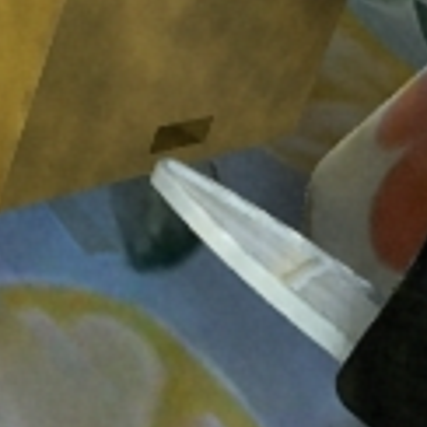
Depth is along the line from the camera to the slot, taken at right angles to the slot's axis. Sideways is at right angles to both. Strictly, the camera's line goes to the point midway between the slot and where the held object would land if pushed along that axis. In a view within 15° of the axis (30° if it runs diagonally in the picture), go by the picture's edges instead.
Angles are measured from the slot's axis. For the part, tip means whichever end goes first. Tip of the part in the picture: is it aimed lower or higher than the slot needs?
higher

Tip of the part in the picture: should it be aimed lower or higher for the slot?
lower

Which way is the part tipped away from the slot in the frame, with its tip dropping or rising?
rising

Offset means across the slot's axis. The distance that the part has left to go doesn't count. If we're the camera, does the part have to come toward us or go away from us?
away from us

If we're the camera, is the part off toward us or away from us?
toward us

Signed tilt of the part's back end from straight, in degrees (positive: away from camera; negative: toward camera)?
+5°

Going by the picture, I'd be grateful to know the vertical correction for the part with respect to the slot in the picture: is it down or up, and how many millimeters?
Up, 4.8 mm

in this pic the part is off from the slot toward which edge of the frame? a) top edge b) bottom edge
b

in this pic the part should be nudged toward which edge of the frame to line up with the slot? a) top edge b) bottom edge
a
